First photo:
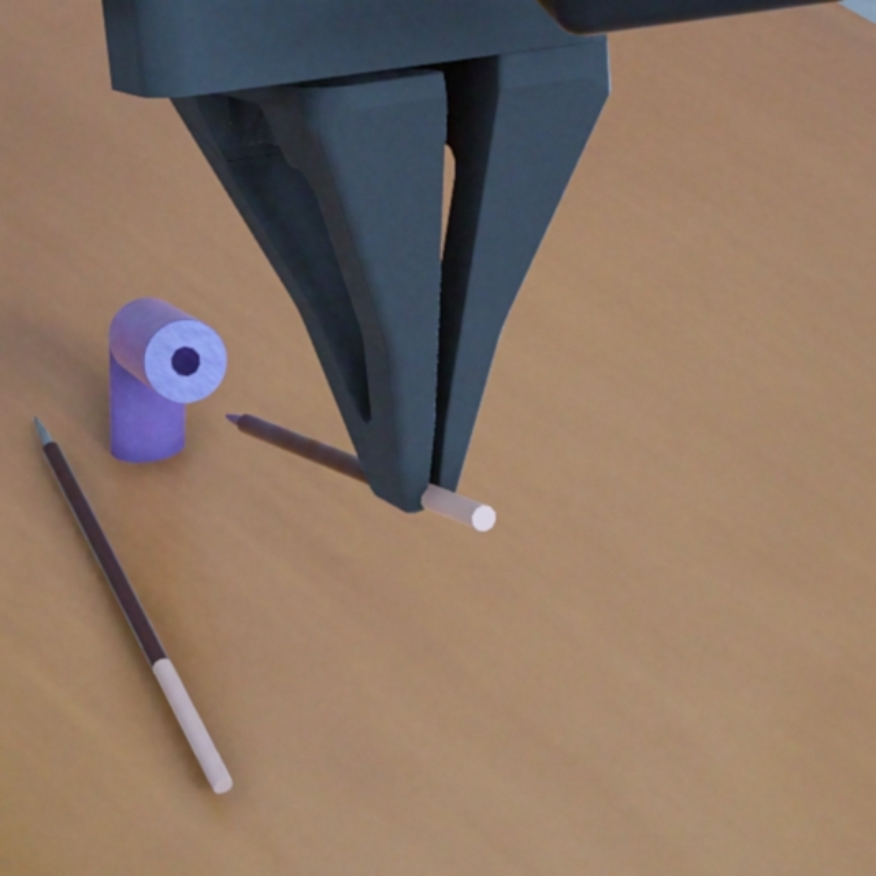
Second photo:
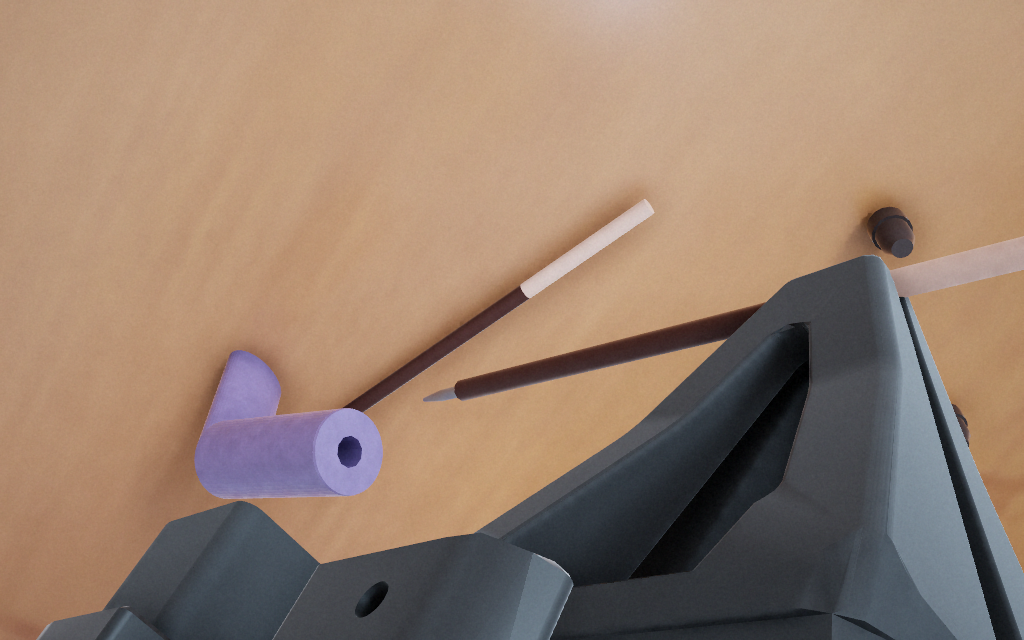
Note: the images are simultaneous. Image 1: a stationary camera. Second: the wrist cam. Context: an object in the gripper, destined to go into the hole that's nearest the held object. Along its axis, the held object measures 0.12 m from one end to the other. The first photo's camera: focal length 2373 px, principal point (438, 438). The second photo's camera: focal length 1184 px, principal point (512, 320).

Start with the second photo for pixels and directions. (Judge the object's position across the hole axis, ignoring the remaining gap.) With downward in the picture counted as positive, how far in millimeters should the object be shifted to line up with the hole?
+9 mm
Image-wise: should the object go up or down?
Down
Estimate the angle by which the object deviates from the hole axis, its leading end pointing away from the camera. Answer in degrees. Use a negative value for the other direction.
+5
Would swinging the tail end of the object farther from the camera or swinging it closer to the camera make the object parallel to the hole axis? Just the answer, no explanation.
Farther
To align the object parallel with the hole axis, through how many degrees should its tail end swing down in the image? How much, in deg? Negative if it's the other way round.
+5
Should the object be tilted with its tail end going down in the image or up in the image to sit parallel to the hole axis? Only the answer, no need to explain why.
Down
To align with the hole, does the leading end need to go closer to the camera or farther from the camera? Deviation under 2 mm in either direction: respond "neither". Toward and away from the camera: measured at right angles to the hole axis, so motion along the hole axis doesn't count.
Closer
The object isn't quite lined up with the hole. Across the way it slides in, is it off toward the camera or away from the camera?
away
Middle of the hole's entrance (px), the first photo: (185, 361)
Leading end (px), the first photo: (226, 415)
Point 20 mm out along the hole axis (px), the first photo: (206, 374)
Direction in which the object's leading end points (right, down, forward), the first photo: [-0.41, -0.14, 0.90]
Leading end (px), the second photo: (422, 400)
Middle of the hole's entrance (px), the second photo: (349, 451)
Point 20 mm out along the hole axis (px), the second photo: (418, 447)
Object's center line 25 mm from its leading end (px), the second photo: (509, 378)
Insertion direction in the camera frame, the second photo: [-0.73, 0.12, 0.68]
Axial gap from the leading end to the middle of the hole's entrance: 18 mm
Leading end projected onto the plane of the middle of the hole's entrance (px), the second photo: (363, 406)
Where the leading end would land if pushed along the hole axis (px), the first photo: (207, 402)
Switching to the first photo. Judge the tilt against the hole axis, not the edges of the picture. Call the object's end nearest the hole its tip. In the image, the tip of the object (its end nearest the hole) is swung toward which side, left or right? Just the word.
left
